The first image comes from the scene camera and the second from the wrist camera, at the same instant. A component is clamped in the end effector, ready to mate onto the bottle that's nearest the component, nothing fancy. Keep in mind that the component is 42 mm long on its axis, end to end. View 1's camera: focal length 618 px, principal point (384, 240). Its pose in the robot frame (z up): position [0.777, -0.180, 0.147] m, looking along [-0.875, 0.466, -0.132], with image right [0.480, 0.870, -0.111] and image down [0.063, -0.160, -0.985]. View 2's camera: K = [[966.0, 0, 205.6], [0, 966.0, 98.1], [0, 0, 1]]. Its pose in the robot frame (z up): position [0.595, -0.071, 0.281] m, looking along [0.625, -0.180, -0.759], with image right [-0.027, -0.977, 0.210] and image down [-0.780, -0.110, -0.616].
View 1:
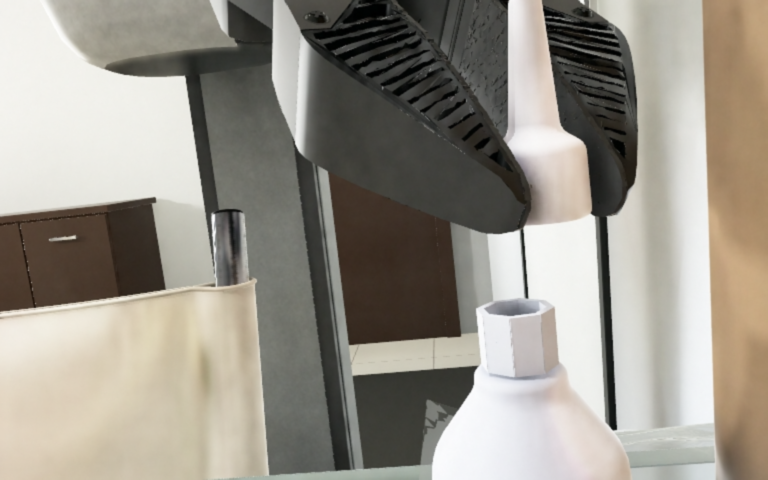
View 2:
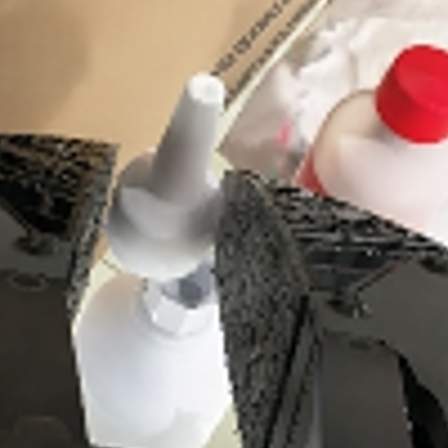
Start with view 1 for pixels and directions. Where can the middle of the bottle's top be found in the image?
(514, 307)

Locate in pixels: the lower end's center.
(540, 219)

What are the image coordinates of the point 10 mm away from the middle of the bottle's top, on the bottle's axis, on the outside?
(510, 256)

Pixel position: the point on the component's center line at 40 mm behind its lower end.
(525, 8)

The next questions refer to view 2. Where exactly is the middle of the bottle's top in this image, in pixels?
(190, 275)

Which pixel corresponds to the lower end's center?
(157, 234)

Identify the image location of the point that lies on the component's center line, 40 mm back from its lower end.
(203, 96)

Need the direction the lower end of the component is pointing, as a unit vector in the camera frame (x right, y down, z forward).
[-0.21, 0.62, 0.75]

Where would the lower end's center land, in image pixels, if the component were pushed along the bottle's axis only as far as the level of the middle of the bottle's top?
(143, 276)

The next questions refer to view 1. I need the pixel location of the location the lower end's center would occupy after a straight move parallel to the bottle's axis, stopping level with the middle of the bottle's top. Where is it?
(546, 297)

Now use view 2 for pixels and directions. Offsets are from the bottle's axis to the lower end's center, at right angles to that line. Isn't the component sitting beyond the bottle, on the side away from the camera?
No

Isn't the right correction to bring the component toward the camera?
No

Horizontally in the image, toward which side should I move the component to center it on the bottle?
The right.

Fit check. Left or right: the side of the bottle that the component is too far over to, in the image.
Left

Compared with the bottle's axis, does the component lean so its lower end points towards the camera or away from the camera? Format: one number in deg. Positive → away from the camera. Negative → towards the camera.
-1
